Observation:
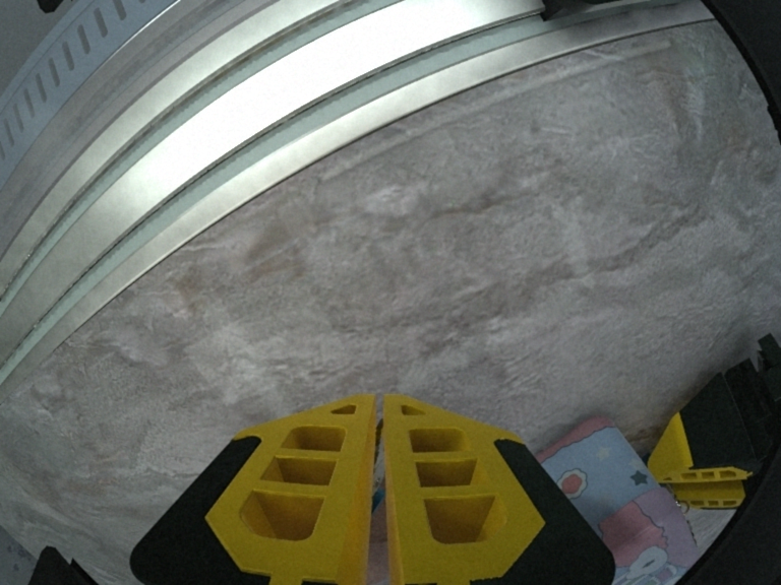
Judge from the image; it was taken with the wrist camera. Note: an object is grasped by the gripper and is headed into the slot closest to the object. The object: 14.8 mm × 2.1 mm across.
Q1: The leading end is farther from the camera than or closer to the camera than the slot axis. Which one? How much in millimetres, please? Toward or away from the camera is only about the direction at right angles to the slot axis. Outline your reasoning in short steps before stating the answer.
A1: Leading end at (373, 490), slot at (369, 507)
Gap along the axis ≈ 13.9 mm
Pushed straight in, it lands at (369, 514)
Its miss has a component of 6.6 px closer to the camera
Scale that way ≈ 2.2 px/mm
Offset = 6.6 / 2.2 = 3.0 mm
So: 3.0 mm closer

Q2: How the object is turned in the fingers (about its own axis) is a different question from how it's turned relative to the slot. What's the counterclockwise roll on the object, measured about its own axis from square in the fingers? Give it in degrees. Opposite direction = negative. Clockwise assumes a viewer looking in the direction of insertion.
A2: -25

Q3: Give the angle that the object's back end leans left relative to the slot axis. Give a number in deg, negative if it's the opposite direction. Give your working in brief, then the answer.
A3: Leading end at (373, 490)
30 mm back along its center line: (382, 424)
If it were straight, that would be at (384, 422)
The difference has a component of 1.5 px left
At about 3.69 px/mm, that's 1.5 / 3.69 = 0.4 mm
Its back end leans asin(0.4 / 30) = 1° that way, so its leading end points right
So: 1
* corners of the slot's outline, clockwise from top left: (375, 490), (384, 494), (363, 526), (353, 521)
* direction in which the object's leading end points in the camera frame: [-0.11, 0.92, 0.37]
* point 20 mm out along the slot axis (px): (375, 472)
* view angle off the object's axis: 38°
